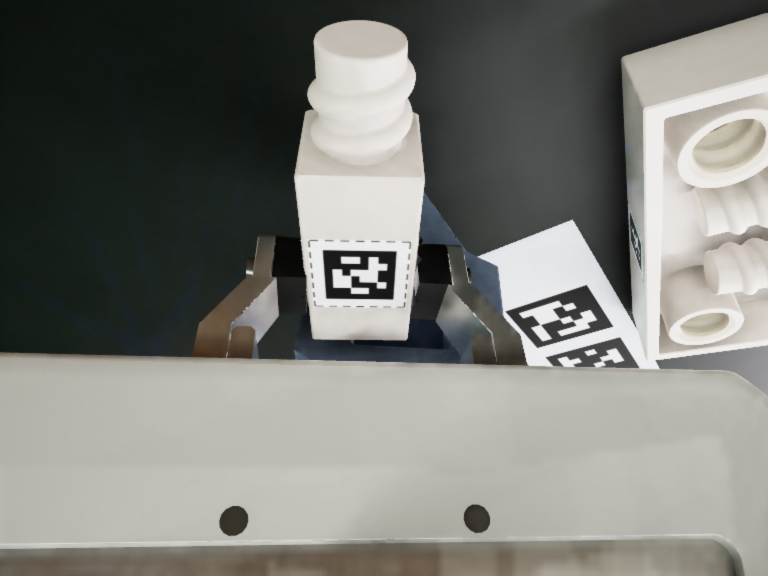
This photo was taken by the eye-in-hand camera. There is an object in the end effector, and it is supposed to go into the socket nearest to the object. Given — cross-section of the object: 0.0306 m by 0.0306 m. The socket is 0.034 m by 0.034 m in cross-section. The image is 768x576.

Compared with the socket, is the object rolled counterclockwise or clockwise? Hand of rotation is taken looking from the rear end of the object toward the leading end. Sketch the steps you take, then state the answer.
Across its leading end, its midline runs from (315, 304) to (405, 305)
Matched to the socket, that would run from (315, 302) to (405, 307)
So it's rolled about 3° counterclockwise
Answer: Counterclockwise

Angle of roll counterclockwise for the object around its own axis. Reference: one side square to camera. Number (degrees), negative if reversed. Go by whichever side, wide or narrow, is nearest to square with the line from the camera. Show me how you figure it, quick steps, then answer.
Across its leading end, its midline runs from (315, 304) to (405, 305)
Square to the camera, that would run from (315, 304) to (405, 304)
So it's rolled about 1° clockwise
Answer: -1

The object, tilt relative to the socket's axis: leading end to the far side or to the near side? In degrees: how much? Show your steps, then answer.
Leading end at (360, 304)
50 mm back along its center line: (360, 182)
If it were straight, that would be at (361, 192)
The difference has a component of 9.9 px to the far side
At about 2.6 px/mm, that's 9.9 / 2.6 = 3.8 mm
Its rear end leans asin(3.8 / 50) = 4° that way, so its leading end points to the near side
Answer: Near side, 4°

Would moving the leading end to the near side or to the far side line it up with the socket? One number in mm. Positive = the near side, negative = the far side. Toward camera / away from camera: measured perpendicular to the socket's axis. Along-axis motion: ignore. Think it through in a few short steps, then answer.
Leading end at (360, 304), socket at (402, 304)
Gap along the axis ≈ 3.0 mm
Pushed straight in, it lands at (360, 309)
Its miss has a component of 7.9 px to the near side
Scale that way ≈ 2.4 px/mm
Offset = 7.9 / 2.4 = 3.3 mm
Answer: -3.3

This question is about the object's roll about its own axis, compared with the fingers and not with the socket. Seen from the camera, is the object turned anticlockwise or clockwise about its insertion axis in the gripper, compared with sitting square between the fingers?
Clockwise

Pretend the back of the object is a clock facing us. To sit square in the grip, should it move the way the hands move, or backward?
It should move backward, 2°.
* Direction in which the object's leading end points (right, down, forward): [-0.03, 0.67, 0.74]
